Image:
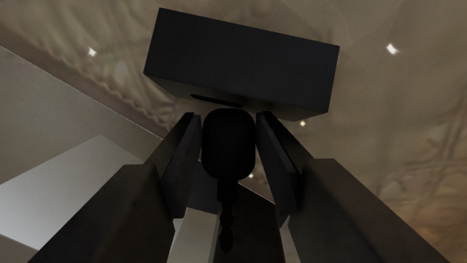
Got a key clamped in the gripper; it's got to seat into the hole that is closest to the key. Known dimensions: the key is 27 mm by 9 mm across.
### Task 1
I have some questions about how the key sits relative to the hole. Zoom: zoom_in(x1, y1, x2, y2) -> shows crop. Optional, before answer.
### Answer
zoom_in(110, 33, 340, 263)
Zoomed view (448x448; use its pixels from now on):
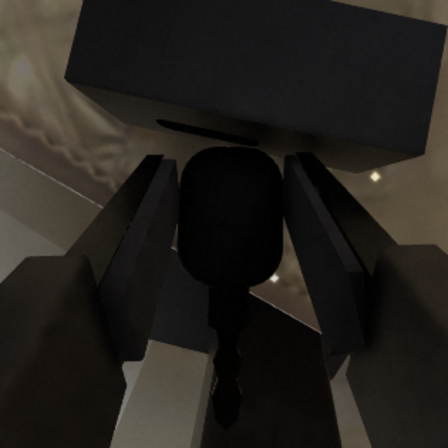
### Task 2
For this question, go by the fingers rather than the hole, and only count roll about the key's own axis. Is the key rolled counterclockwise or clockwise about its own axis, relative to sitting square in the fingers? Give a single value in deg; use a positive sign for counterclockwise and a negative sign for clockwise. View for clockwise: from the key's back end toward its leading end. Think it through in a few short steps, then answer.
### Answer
Across its leading end, its midline runs from (200, 147) to (265, 148)
Square in the fingers, that would run from (200, 147) to (264, 149)
So it's rolled about 1° counterclockwise
Answer: 1
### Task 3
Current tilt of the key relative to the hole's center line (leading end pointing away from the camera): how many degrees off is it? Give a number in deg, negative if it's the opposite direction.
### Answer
6
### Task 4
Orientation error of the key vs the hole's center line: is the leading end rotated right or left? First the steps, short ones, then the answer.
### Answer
Leading end at (232, 148)
50 mm back along its center line: (227, 345)
If it were straight, that would be at (192, 334)
The difference has a component of 34.4 px right
At about 3.94 px/mm, that's 34.4 / 3.94 = 8.7 mm
Its back end leans asin(8.7 / 50) = 10° that way, so its leading end points left
Answer: Left
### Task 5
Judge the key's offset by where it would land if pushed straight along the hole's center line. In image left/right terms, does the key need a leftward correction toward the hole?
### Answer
Yes
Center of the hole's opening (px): (208, 133)
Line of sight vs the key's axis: 74 degrees
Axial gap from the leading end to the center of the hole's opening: 2.5 mm
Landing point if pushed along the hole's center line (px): (234, 139)
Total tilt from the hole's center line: 12 degrees
